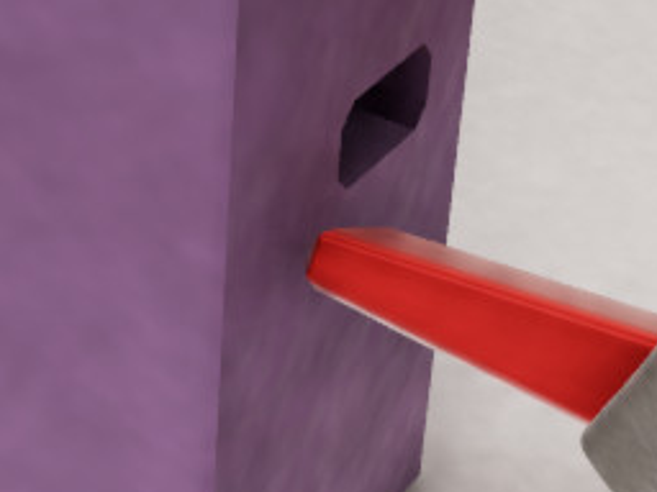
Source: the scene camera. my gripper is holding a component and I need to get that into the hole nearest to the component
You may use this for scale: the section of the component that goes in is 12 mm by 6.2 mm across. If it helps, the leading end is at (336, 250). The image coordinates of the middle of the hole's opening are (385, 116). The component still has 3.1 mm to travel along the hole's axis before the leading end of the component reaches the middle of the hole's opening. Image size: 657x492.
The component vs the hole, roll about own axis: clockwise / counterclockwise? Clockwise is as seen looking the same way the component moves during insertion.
clockwise
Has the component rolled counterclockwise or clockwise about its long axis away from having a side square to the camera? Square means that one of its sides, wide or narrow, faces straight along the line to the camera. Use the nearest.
counterclockwise
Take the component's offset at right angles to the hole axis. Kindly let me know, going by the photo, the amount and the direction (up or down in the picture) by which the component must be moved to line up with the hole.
Up, 11 mm
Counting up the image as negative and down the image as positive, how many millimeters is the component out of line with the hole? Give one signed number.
+11 mm
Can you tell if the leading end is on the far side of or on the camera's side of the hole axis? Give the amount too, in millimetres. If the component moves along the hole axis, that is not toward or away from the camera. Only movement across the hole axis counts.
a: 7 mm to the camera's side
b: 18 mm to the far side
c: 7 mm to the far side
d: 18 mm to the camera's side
a
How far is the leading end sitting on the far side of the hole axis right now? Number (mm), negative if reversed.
-7
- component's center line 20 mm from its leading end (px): (577, 350)
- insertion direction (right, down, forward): [-0.89, -0.35, 0.29]
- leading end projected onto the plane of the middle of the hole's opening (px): (300, 236)
